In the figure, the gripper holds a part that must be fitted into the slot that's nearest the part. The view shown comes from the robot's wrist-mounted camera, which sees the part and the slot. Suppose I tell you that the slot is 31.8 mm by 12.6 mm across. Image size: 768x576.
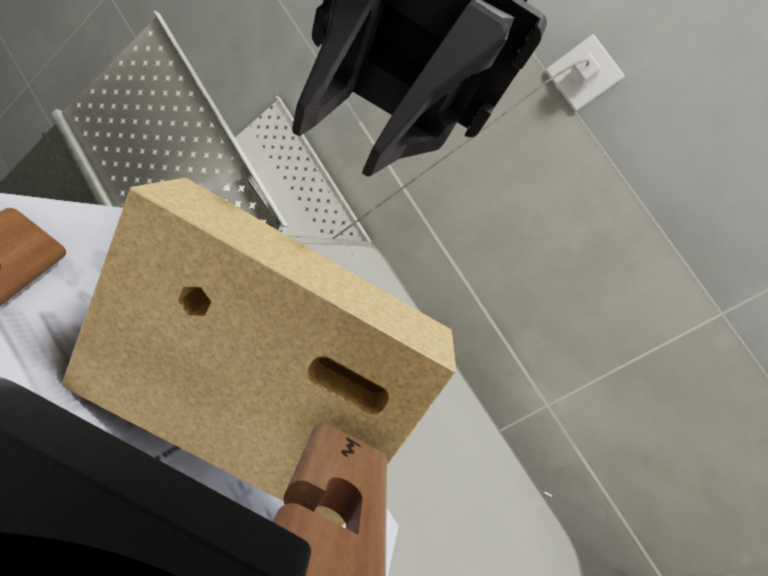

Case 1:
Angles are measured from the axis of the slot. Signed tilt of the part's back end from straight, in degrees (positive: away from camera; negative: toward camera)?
-15°

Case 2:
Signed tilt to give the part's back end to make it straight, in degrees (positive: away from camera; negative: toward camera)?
+15°

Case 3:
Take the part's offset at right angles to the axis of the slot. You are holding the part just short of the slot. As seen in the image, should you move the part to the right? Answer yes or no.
No

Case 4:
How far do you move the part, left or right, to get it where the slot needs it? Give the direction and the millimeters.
7 mm left

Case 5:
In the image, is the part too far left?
No

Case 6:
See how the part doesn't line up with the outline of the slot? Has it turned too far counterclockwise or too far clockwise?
counterclockwise

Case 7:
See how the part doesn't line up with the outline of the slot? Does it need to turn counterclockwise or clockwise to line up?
clockwise

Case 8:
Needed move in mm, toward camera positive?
16 mm

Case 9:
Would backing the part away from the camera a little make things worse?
Yes

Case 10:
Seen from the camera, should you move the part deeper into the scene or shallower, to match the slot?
Shallower
